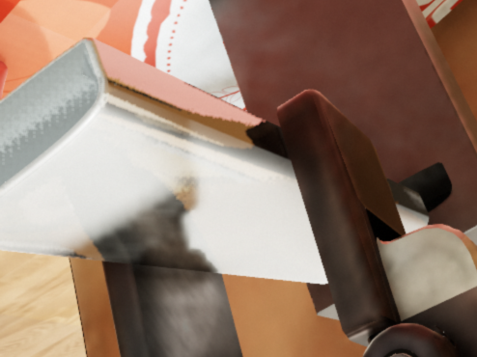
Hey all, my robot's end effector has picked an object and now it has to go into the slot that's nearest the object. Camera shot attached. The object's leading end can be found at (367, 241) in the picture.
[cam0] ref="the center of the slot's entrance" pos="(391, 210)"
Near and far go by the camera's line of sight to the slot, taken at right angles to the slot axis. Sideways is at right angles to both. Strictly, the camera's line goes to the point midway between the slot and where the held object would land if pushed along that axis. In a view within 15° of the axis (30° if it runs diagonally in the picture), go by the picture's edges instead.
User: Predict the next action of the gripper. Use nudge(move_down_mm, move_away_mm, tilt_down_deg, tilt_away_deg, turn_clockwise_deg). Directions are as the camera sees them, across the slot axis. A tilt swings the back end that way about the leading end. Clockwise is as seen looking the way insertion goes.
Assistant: nudge(-8.7, 4.0, -4, 6, 0)
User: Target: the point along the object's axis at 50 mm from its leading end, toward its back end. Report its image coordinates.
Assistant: (234, 207)
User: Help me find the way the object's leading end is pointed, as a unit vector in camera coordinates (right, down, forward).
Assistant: [0.42, 0.10, 0.90]
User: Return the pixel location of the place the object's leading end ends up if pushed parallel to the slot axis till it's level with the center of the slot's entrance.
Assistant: (387, 250)
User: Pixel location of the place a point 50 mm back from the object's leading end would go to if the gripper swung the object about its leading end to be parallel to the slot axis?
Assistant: (222, 175)
